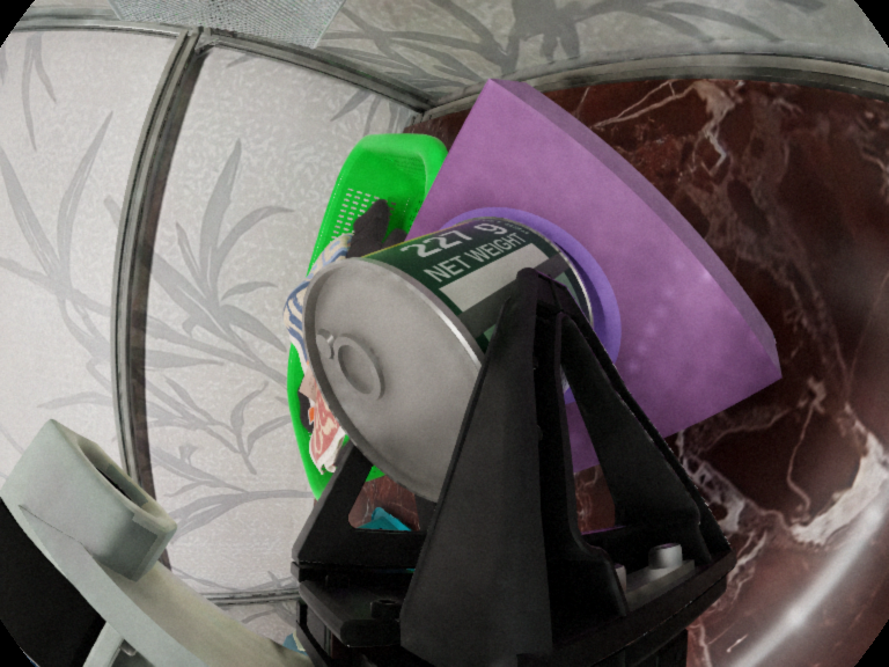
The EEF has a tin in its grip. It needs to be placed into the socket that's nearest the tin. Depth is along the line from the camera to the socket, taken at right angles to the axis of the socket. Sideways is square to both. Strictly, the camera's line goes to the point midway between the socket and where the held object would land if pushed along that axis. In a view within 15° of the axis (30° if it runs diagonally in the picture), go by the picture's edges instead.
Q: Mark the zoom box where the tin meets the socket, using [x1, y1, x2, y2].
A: [290, 0, 750, 460]
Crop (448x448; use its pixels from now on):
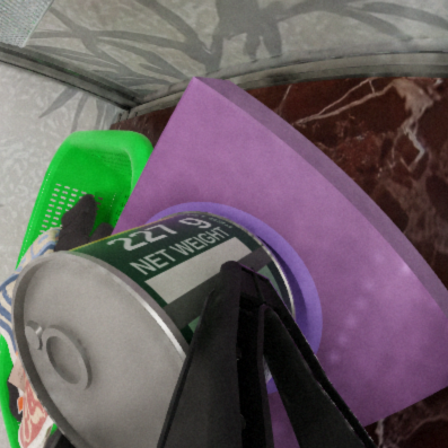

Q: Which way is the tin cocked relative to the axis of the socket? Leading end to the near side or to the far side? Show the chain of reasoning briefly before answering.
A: Leading end at (202, 307)
50 mm back along its center line: (113, 371)
If it were straight, that would be at (120, 388)
The difference has a component of 6.1 px to the near side
At about 1.7 px/mm, that's 6.1 / 1.7 = 3.6 mm
Its tail end leans asin(3.6 / 50) = 4° that way, so its leading end points to the far side
Final answer: far side

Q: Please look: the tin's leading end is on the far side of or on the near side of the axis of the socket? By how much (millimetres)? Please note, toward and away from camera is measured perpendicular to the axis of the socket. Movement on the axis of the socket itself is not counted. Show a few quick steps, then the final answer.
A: Leading end at (202, 307), socket at (213, 310)
Gap along the axis ≈ 8.7 mm
Pushed straight in, it lands at (213, 297)
Its miss has a component of 9.4 px to the near side
Scale that way ≈ 1.86 px/mm
Offset = 9.4 / 1.86 = 5.1 mm
Final answer: near side, 5.1 mm

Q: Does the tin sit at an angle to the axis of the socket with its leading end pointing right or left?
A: right
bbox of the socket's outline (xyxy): [136, 216, 307, 386]
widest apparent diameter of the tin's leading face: 192 px
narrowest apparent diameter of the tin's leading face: 152 px
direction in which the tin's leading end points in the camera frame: [0.61, -0.40, 0.68]
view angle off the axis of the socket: 41 deg
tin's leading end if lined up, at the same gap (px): (203, 321)
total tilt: 7 deg
